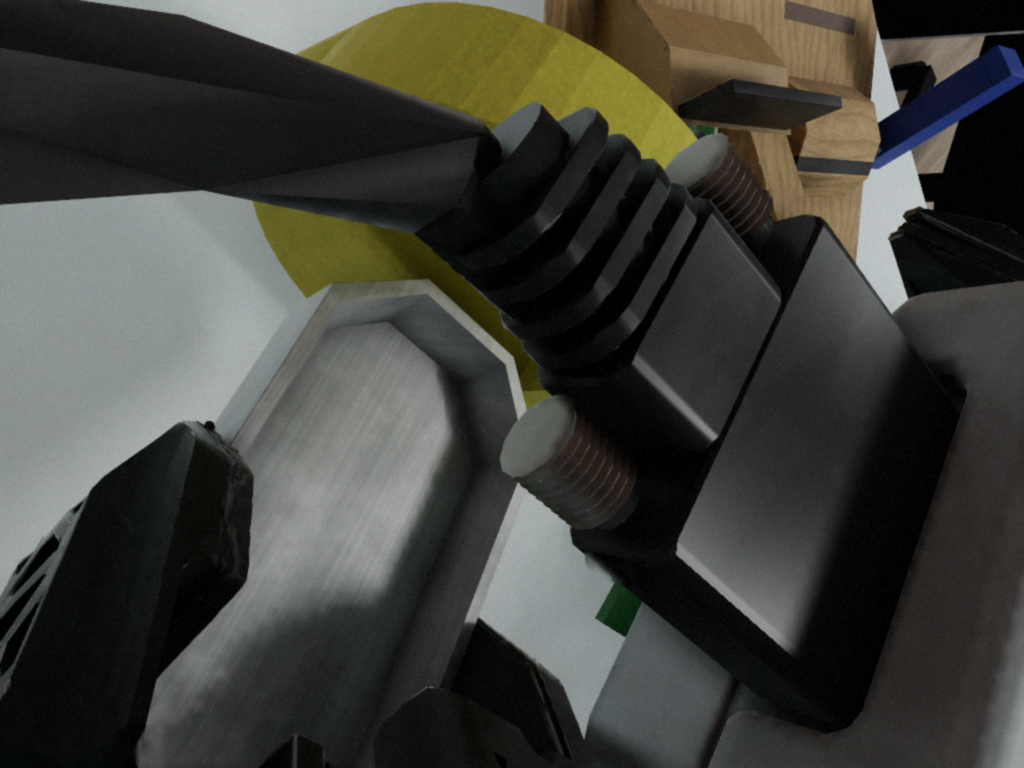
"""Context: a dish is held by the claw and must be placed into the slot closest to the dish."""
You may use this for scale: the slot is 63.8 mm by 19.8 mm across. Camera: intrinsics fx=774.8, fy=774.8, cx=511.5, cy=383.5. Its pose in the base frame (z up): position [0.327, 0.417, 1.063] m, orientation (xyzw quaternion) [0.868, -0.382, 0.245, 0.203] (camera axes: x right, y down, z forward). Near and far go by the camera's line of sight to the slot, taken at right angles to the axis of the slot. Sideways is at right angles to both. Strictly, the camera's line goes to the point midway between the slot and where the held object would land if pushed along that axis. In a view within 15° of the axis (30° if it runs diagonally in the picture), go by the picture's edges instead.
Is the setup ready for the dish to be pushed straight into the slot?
No. Tilt the dish's rear end 4° to the left and 6° away from the viewer, pivoting on its leading end. Roll it 8° clockwise, as seen from its rear end. Shift the dish 2.6 mm toward the viewer. Then slide it straight in.

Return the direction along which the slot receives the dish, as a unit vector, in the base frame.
[0.97, 0.00, -0.25]

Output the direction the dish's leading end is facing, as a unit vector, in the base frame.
[0.93, 0.01, -0.37]

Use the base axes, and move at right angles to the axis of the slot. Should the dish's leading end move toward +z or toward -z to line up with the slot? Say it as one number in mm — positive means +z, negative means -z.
2.1

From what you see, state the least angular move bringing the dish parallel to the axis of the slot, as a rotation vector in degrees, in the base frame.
[0, -7, 0]

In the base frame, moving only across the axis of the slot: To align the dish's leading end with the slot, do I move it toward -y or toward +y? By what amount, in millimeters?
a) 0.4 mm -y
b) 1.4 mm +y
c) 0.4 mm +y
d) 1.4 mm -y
b
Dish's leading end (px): (449, 329)
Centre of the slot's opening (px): (463, 306)
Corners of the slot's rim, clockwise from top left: (347, 212), (401, 194), (566, 389), (510, 391)
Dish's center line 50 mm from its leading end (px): (355, 513)
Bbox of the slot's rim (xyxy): [347, 194, 566, 391]
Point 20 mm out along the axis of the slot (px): (422, 372)
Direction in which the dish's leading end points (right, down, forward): [0.33, -0.77, 0.54]
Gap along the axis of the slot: 5.8 mm
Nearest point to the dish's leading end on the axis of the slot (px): (451, 324)
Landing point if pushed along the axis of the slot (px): (460, 311)
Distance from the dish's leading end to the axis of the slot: 2.6 mm
